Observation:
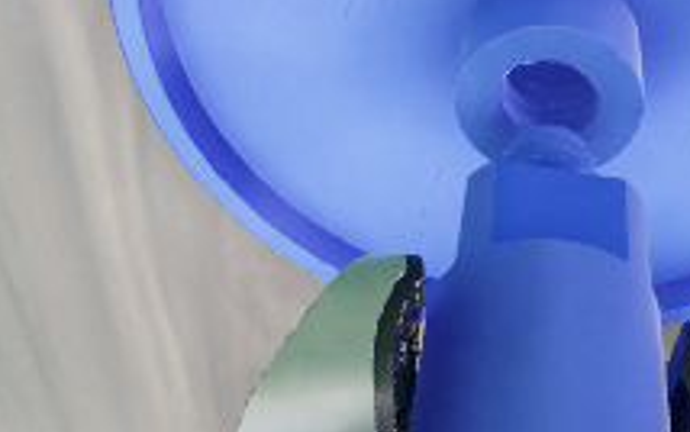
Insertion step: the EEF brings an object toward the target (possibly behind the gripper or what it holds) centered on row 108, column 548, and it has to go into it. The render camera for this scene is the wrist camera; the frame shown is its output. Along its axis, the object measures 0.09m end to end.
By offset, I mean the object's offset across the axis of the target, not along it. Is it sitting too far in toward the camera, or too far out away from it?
Too far out away from it
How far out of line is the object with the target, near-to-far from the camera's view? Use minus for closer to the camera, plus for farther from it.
+5.5 mm
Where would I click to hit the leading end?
[548, 151]
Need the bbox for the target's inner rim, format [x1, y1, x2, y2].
[491, 61, 604, 152]
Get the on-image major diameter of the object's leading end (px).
78
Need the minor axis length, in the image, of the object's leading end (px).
60
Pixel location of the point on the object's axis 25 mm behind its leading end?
[546, 228]
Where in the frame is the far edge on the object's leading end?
[547, 181]
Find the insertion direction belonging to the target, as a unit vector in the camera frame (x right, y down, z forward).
[0.00, -0.68, 0.73]
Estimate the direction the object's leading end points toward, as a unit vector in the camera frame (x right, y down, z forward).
[-0.01, -0.68, 0.74]
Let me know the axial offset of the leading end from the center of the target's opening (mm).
8.8
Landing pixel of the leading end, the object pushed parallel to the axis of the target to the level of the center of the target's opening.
[549, 127]
